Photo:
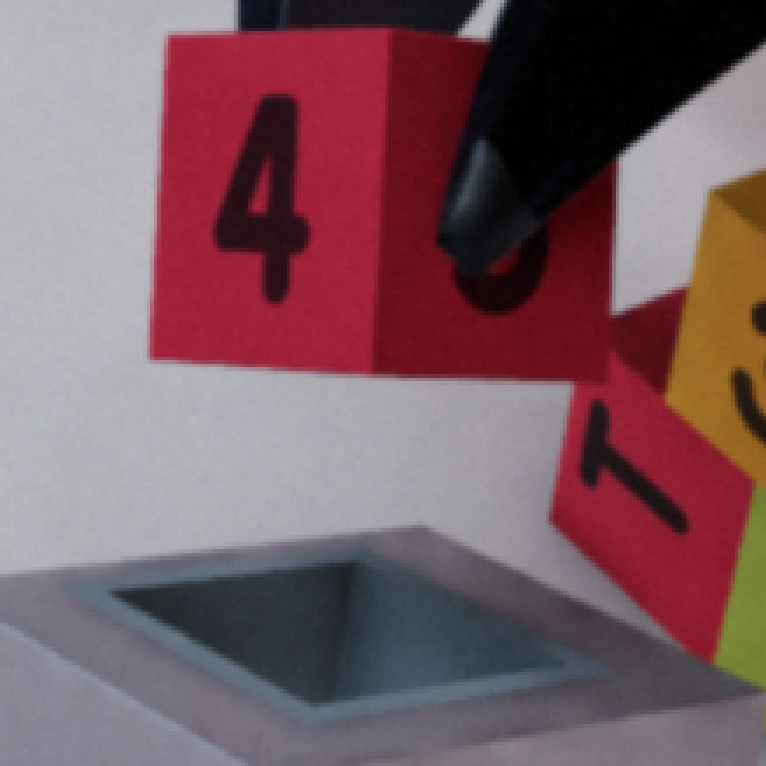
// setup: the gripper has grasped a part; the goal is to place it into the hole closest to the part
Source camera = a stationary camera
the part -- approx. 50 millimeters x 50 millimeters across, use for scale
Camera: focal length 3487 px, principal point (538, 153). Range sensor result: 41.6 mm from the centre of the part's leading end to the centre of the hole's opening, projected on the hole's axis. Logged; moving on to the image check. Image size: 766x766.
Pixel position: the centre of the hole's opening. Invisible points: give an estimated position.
(335, 628)

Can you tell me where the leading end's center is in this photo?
(378, 371)

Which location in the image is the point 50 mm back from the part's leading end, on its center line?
(395, 45)

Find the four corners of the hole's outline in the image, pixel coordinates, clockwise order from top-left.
(106, 591), (357, 560), (566, 664), (311, 705)

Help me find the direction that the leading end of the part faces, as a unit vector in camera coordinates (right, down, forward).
[-0.05, 1.00, -0.04]

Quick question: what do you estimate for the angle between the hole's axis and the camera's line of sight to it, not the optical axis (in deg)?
71.4 degrees

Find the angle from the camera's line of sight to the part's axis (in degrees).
88.8 degrees

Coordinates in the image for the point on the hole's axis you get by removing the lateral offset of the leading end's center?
(373, 370)

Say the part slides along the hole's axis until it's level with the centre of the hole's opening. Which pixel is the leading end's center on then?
(340, 629)

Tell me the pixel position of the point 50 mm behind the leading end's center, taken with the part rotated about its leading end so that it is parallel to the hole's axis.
(425, 52)

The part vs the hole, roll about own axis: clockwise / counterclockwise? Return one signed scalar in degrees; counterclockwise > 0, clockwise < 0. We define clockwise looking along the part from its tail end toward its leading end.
2.0

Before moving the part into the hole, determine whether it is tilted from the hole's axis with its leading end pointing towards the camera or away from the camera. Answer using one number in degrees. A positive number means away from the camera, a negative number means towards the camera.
-13.2

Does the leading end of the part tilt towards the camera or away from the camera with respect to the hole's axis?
towards

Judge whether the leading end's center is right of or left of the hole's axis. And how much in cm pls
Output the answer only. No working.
right, 0.07 cm

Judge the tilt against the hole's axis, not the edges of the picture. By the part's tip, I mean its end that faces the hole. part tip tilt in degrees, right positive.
5.3
